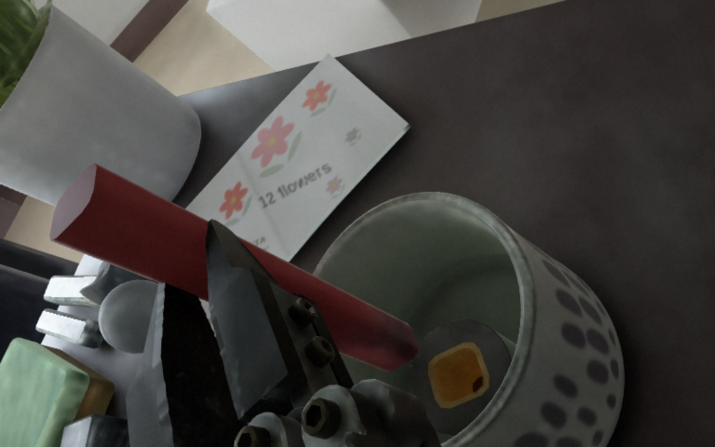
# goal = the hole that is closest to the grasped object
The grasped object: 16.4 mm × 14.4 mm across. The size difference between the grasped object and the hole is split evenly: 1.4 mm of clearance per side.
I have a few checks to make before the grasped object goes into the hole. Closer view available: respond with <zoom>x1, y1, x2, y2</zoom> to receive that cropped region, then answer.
<zoom>280, 157, 570, 447</zoom>
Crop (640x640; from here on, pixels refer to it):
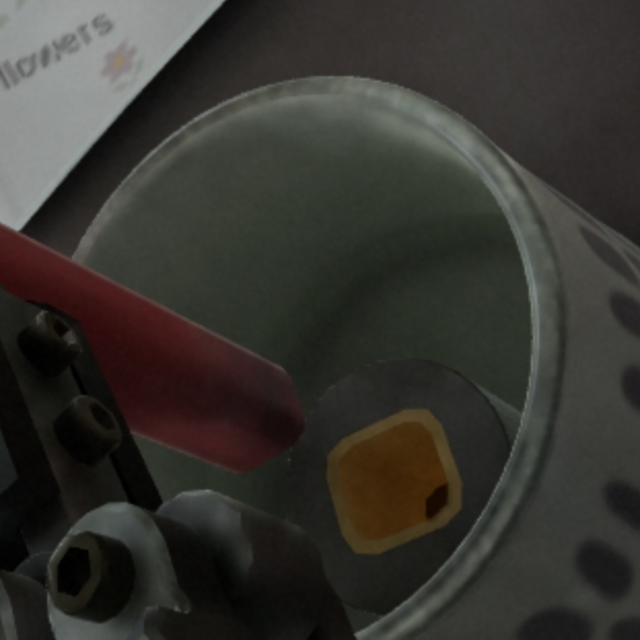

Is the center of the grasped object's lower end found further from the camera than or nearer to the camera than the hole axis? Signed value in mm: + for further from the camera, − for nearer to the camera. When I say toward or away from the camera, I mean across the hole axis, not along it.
12.6

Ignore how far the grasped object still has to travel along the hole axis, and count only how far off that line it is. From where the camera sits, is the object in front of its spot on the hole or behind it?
behind

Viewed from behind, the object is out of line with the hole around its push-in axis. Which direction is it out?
Counterclockwise

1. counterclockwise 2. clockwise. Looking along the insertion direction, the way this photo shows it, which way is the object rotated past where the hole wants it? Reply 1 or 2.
1

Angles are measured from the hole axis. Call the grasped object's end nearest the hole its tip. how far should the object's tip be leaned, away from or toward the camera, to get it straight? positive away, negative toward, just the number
+2°

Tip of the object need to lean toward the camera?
No

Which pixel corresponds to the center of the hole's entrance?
(391, 480)

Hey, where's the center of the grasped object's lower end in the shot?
(258, 419)

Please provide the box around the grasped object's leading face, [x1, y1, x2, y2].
[215, 367, 304, 472]

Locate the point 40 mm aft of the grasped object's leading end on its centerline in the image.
(98, 347)

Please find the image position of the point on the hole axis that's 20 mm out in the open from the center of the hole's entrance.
(332, 453)

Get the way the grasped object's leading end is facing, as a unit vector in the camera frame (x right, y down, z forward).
[0.62, 0.41, 0.67]

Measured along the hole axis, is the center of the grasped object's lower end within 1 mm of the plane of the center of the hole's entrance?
no

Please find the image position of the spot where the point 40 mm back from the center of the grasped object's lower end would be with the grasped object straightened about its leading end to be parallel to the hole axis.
(104, 348)

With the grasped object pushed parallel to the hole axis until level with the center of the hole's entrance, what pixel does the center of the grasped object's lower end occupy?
(333, 454)
